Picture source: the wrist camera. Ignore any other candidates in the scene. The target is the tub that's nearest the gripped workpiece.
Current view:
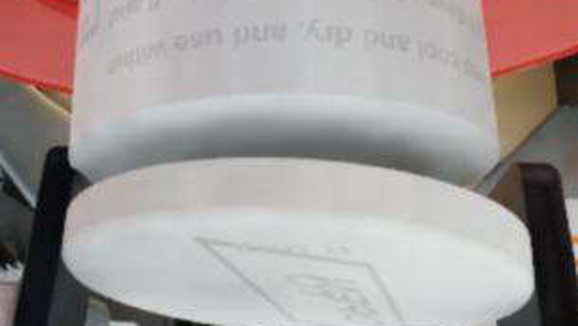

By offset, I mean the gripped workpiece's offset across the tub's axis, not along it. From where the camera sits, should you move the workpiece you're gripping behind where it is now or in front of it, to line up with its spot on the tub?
In front
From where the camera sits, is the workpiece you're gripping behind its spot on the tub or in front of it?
Behind
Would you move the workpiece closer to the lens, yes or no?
Yes
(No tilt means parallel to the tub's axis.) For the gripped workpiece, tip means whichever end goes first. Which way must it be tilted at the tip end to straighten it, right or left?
left
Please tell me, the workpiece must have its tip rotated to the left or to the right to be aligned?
To the left.
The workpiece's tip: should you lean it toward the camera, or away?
toward
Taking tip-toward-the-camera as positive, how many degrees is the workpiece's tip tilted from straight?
-7.2 degrees
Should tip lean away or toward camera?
toward
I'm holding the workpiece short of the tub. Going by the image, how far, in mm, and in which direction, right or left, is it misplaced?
1.6 mm, right
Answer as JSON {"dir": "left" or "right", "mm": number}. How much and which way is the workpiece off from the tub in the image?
{"dir": "right", "mm": 1.6}
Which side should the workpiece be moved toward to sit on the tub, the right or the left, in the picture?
left
